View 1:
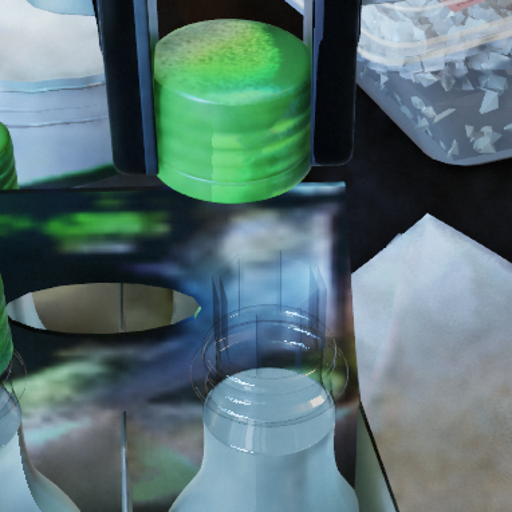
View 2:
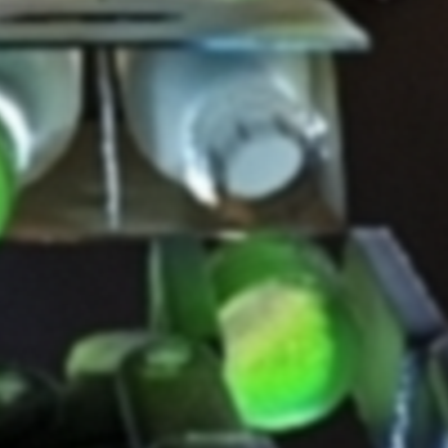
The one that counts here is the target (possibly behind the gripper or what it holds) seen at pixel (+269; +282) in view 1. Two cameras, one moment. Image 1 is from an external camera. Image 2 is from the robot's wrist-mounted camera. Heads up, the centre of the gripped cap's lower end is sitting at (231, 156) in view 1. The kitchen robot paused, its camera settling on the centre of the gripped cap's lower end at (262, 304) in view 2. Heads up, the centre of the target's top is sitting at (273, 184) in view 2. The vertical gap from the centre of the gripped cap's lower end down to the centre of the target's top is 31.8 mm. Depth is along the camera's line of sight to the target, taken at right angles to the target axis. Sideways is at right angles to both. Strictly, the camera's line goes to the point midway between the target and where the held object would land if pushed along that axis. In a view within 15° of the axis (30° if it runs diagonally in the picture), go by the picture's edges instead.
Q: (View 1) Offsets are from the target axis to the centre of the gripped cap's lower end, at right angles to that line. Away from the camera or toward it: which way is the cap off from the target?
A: toward

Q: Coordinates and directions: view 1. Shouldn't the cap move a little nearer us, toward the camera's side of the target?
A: No

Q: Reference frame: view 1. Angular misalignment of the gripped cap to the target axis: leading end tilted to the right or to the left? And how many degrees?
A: 1° left

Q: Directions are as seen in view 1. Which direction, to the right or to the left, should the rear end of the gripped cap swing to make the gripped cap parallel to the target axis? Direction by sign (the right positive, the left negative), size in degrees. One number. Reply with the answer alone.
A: -1

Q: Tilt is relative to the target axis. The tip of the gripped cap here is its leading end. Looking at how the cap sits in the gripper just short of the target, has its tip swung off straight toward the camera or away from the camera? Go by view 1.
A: Its tip has swung 3° away from the camera.

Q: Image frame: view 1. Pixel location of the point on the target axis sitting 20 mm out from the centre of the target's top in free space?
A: (269, 185)

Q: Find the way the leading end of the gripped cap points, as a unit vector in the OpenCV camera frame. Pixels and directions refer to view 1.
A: [-0.03, 0.76, 0.65]

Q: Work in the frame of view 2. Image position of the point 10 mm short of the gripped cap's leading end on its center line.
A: (274, 334)

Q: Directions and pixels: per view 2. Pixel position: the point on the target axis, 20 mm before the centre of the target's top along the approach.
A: (293, 220)

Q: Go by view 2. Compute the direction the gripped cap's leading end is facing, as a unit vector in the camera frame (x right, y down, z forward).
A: [-0.07, -0.34, 0.94]

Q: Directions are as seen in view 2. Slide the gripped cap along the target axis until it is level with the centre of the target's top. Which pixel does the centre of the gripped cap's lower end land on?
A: (236, 235)

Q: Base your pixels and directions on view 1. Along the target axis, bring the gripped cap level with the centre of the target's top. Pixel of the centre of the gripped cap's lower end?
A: (233, 317)

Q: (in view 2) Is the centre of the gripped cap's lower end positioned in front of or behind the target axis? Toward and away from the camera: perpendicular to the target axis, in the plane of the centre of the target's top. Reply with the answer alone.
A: Behind

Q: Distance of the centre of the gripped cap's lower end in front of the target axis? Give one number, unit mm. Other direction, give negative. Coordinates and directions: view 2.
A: -6.1
